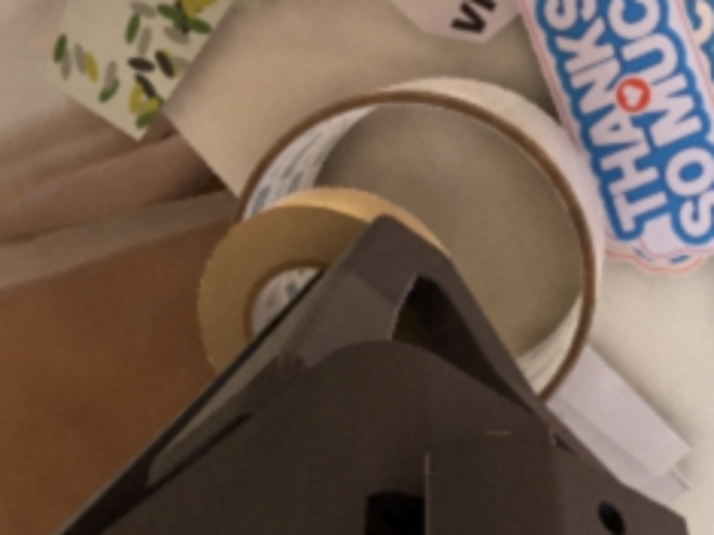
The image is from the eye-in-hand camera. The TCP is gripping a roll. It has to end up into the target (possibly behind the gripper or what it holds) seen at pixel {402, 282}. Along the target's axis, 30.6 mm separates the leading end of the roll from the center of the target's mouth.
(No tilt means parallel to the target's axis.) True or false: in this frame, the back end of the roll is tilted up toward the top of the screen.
False
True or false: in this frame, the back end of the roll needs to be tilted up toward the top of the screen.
True
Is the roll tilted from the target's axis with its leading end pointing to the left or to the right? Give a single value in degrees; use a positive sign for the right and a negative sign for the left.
+6
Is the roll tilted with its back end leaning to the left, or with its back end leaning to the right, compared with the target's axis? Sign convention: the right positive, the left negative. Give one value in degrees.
-6
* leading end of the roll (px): (344, 311)
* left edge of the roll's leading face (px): (231, 293)
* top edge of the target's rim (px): (404, 103)
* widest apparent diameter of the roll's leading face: 256 px
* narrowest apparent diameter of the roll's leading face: 218 px
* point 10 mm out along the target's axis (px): (390, 294)
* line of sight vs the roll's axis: 32 degrees
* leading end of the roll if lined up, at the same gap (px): (361, 324)
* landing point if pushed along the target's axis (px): (388, 270)
